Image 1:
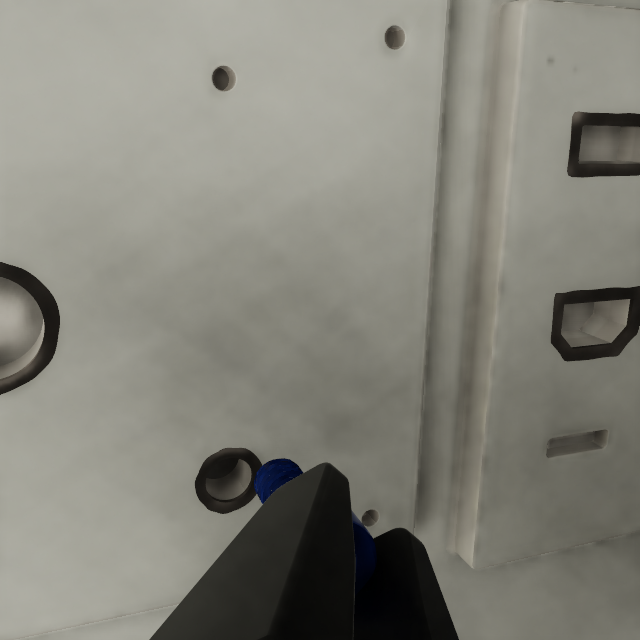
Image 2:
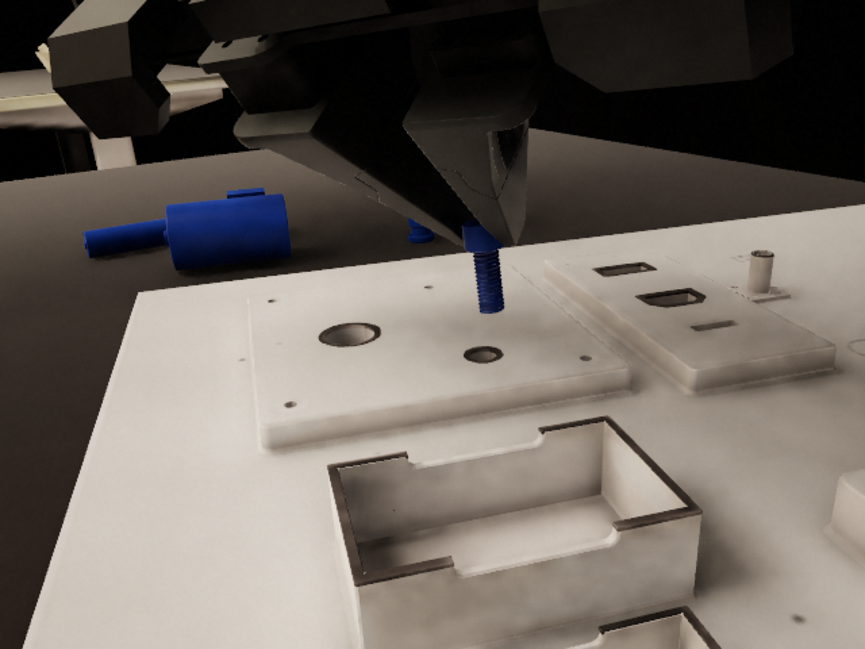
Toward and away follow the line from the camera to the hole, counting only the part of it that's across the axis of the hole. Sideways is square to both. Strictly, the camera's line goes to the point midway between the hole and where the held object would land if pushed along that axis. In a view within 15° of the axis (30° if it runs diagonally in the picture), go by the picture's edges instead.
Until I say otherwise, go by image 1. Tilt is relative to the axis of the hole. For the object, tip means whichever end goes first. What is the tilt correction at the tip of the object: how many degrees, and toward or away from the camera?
6° toward the camera

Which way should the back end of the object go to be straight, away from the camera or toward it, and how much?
Away from the camera, 6 degrees.

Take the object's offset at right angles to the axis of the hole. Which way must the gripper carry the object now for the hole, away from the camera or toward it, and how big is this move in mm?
Away from the camera, 2.5 mm.

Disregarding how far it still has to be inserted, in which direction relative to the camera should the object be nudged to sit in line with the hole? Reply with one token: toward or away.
away

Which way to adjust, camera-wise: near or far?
Far.

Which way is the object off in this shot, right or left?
It's off to the right.

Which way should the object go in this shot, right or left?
It should go left.

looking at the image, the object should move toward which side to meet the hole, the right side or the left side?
the left side
